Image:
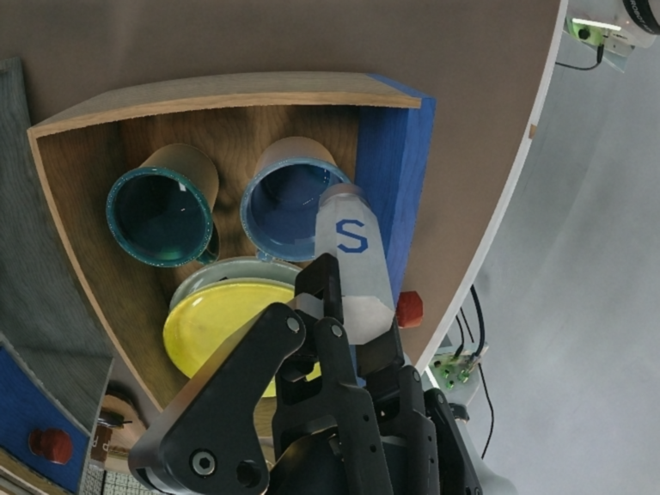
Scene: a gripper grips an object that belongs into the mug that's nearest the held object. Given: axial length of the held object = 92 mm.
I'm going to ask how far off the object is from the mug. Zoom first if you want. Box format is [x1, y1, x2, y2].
[160, 60, 510, 410]
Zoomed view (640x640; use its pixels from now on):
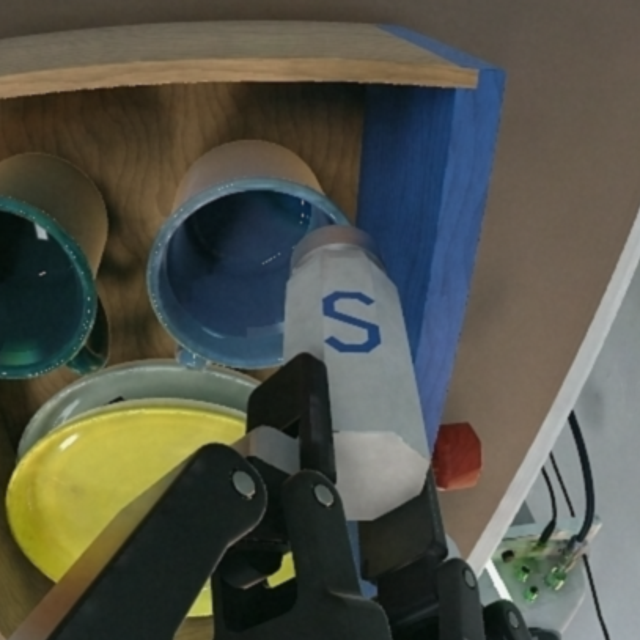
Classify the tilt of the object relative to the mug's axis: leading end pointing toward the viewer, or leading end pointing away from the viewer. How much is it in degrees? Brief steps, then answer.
If it were straight, the object would be seen about 30° from end-on
It's seen about 33° from end-on
Its tail end leans 33 - 30 = 3° away from the viewer, so its leading end points toward the viewer
So: toward, 3 degrees
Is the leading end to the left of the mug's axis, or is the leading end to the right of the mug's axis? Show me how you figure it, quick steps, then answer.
Leading end at (337, 262), mug at (256, 283)
Gap along the axis ≈ 2.8 mm
Pushed straight in, it lands at (335, 258)
Its miss has a component of 82.6 px to the right
Scale that way ≈ 2.88 px/mm
Offset = 82.6 / 2.88 = 28.7 mm
So: right
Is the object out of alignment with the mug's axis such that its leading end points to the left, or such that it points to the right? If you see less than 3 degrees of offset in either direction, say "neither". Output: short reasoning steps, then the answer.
Leading end at (337, 262)
50 mm back along its center line: (344, 359)
If it were straight, that would be at (368, 347)
The difference has a component of 25.7 px to the left
At about 3.6 px/mm, that's 25.7 / 3.6 = 7.1 mm
Its tail end leans asin(7.1 / 50) = 8° that way, so its leading end points to the right
So: right
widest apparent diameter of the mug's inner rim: 198 px
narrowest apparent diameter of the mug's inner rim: 171 px
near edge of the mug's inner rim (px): (231, 193)
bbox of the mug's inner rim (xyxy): [157, 189, 354, 362]
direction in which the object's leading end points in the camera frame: [-0.01, -0.64, 0.76]
